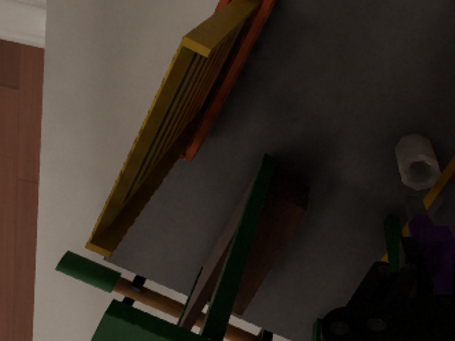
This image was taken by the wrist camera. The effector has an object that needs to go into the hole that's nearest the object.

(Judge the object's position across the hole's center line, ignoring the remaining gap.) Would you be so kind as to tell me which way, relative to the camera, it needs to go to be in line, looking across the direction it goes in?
Toward the camera

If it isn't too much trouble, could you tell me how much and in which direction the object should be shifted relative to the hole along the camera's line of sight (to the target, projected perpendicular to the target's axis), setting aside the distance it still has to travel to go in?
3 mm toward the camera

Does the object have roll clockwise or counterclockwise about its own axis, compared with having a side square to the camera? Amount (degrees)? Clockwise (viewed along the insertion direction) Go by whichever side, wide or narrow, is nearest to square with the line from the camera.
Clockwise, 18°

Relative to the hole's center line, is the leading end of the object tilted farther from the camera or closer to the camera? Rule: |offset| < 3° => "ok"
Farther

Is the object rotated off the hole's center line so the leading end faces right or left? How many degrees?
Left, 3°

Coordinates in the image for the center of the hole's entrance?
[420, 172]

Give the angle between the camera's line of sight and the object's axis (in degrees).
31°

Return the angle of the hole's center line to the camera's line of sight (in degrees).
35°

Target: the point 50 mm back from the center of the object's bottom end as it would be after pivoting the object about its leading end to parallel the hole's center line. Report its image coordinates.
[430, 277]

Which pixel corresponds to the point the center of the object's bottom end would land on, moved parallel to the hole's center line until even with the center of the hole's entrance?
[407, 180]
